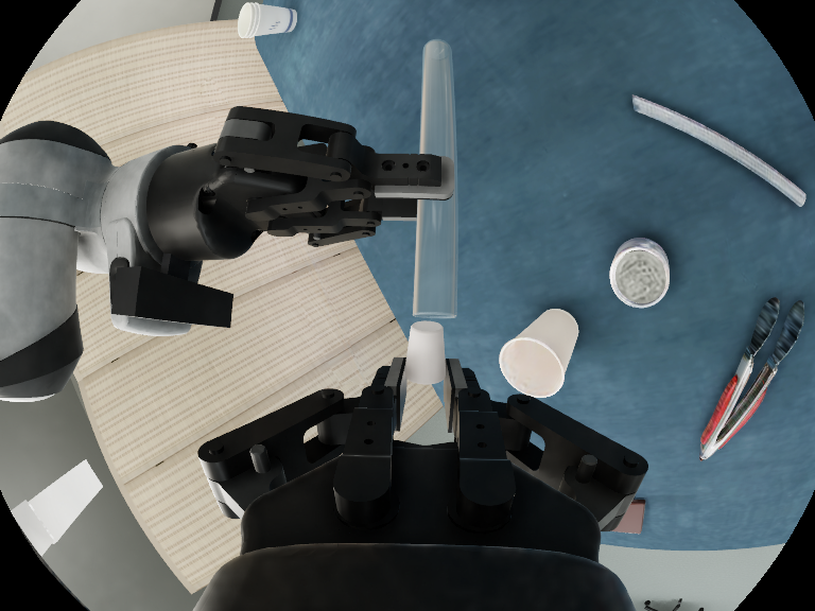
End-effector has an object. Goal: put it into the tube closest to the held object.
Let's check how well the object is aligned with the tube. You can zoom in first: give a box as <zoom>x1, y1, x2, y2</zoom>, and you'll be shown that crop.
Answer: <zoom>360, 290, 470, 400</zoom>
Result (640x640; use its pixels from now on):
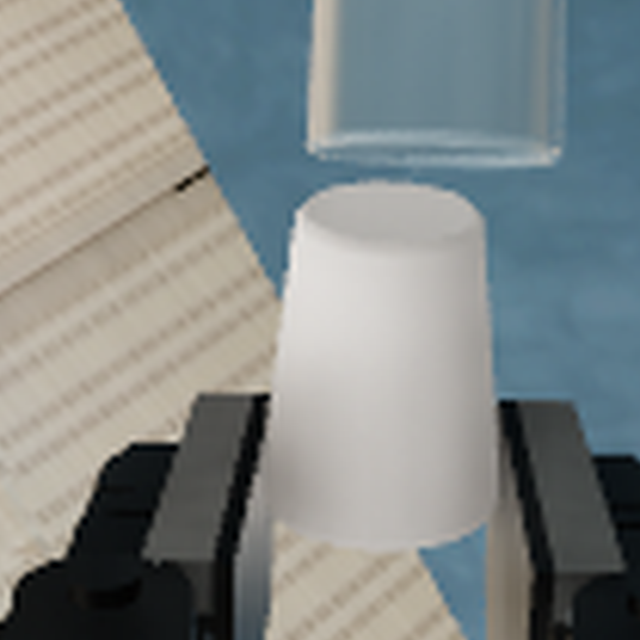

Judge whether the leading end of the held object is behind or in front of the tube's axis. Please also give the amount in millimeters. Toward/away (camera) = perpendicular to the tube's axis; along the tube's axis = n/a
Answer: Can't tell exactly from this view: somewhere between 9.0 mm in front and 15.0 mm behind. I'd look again from closer, or from another side.

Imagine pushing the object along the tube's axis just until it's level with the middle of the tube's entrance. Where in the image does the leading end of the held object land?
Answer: (392, 154)

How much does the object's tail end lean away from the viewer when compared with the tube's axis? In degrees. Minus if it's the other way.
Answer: +24

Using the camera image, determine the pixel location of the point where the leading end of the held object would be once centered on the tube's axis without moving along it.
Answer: (432, 213)

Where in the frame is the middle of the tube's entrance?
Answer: (434, 157)

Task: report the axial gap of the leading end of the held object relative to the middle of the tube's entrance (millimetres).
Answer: 4.6 mm

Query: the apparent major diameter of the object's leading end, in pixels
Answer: 189 px

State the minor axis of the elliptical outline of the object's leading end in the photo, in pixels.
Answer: 65 px

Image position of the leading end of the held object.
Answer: (390, 210)

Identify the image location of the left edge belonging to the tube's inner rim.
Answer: (320, 153)

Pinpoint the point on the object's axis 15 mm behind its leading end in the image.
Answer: (383, 377)

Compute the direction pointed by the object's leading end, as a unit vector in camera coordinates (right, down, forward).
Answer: [0.01, -0.96, -0.28]

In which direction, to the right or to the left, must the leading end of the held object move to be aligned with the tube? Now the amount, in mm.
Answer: right, 3.5 mm

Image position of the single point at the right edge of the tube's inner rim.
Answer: (548, 161)
